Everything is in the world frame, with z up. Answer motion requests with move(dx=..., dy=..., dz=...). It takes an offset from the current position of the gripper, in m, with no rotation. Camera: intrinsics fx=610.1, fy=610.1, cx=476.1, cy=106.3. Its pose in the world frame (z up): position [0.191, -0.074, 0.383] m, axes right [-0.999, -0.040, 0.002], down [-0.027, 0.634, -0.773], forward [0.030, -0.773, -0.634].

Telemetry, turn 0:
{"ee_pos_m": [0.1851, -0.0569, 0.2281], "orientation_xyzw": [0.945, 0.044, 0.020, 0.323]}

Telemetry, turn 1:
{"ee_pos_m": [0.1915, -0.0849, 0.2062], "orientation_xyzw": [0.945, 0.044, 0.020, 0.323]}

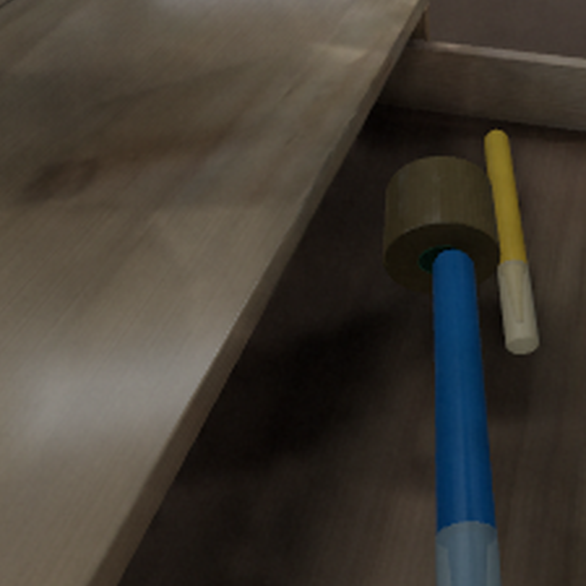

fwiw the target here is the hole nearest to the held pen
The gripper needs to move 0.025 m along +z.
move(dx=0.0000, dy=0.0000, dz=0.0250)
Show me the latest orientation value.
[0.945, 0.044, 0.020, 0.323]
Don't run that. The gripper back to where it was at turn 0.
move(dx=-0.0064, dy=0.0280, dz=0.0219)
